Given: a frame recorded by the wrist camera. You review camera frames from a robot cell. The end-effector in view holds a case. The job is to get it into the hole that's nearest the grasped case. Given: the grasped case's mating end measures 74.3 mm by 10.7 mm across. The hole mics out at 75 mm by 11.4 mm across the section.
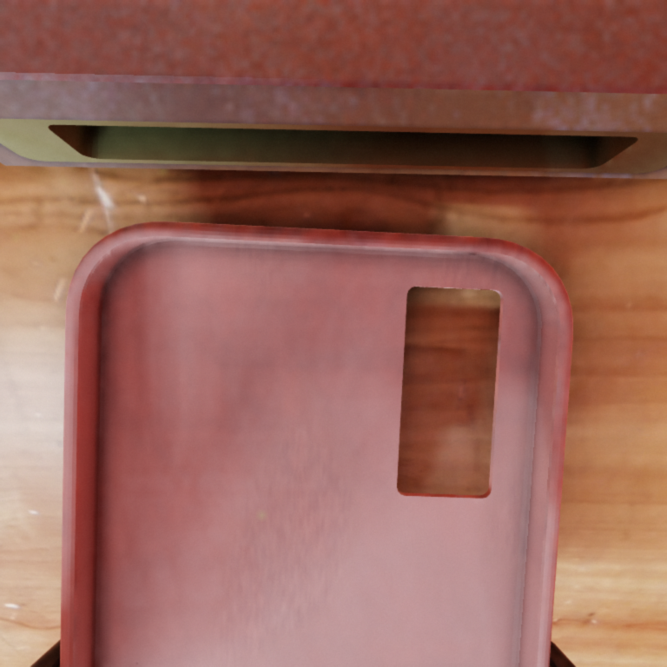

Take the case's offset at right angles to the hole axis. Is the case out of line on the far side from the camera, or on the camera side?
On the far side from the camera, 9.6 mm.
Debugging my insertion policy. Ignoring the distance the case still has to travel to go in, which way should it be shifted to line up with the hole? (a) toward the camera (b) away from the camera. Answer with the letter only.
a
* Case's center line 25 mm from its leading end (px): [319, 393]
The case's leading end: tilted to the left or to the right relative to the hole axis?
Right
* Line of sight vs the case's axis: 82 deg
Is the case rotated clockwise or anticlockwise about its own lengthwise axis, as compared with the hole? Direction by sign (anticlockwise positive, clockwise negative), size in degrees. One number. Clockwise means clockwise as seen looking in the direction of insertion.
-1
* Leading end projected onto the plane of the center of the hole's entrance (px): [328, 172]
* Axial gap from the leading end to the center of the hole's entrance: 9.3 mm
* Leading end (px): [326, 232]
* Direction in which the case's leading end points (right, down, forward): [0.05, -1.00, -0.06]
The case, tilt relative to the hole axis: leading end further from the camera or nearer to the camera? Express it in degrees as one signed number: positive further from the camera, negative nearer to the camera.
-5
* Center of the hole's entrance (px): [343, 148]
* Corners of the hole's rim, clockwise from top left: [42, 124], [643, 137], [596, 169], [86, 158]
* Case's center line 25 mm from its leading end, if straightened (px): [324, 395]
